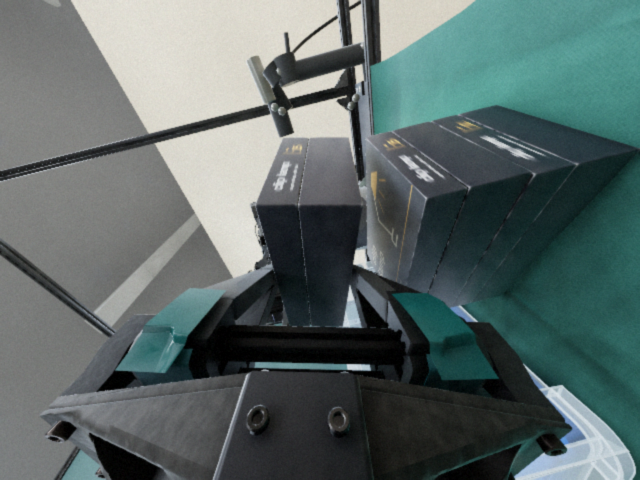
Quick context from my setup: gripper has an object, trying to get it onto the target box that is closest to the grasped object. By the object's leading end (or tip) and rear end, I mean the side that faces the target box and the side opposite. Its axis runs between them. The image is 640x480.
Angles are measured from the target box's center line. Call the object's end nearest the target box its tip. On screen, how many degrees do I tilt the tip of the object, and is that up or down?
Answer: 14.1°, up
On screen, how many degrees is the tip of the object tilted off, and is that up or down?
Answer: 14.1°, down
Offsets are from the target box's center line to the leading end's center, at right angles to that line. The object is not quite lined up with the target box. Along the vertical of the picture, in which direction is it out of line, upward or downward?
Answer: Upward
